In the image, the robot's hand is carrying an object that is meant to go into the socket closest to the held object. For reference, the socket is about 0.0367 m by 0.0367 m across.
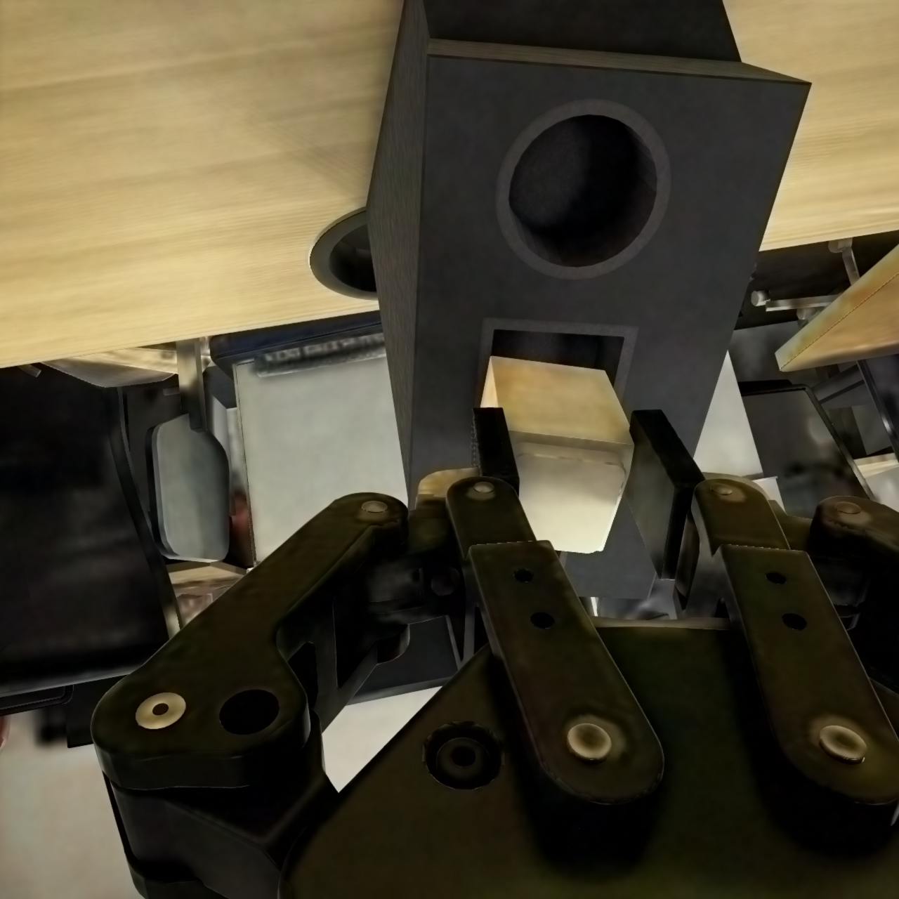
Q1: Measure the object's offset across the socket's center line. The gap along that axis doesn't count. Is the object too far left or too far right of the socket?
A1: left
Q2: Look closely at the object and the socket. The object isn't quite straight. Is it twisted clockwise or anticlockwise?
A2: clockwise
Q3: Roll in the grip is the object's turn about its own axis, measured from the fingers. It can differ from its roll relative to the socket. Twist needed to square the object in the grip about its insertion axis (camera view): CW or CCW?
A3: CCW
